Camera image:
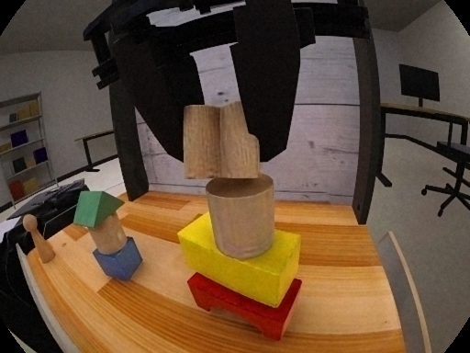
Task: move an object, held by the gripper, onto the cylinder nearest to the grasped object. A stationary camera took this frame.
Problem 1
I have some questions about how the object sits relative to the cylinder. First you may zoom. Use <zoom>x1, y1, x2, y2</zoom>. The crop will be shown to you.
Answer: <zoom>90, 50, 290, 250</zoom>
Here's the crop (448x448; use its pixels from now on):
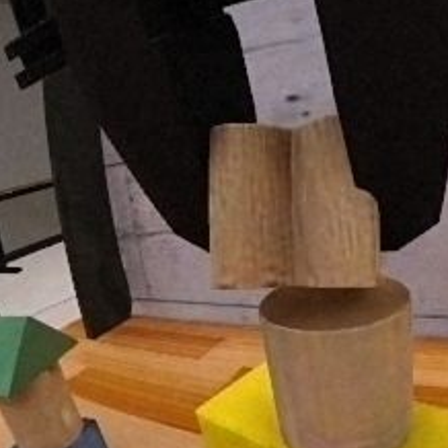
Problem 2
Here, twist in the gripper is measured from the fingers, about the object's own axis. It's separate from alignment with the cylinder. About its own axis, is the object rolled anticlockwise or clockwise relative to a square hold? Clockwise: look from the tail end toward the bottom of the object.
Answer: anticlockwise
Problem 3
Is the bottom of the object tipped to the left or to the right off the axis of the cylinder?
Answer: left
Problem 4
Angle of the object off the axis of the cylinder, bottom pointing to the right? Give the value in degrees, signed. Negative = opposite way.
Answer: -5
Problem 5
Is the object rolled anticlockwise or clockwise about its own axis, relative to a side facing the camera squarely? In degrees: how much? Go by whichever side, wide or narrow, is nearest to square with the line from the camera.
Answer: 9° clockwise
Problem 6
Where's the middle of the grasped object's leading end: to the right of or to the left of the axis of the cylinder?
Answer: left
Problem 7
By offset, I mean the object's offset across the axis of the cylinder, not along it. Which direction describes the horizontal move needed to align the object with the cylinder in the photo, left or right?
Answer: Right
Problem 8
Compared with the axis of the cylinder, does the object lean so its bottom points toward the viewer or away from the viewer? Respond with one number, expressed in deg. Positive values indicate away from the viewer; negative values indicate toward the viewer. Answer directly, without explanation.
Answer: -16
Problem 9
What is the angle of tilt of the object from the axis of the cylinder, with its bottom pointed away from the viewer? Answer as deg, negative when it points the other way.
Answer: -16
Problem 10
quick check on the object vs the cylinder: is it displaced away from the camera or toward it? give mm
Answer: toward the camera, 5.9 mm
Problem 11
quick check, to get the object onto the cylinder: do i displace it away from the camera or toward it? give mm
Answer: away from the camera, 5.9 mm
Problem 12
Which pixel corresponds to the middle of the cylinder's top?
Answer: (334, 296)
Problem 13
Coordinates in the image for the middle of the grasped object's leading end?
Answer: (303, 283)
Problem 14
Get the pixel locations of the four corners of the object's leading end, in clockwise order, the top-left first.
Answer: (204, 290), (251, 280), (376, 277), (381, 287)
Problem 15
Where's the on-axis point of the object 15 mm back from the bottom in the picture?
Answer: (301, 194)
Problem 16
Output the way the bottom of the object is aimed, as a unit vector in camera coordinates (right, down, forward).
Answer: [0.03, 1.00, 0.06]
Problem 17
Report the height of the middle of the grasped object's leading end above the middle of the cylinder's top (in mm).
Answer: 5.3
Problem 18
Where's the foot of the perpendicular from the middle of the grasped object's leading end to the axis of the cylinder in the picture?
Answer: (331, 269)
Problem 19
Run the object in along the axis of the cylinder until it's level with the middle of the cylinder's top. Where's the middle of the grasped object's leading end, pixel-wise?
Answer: (306, 312)
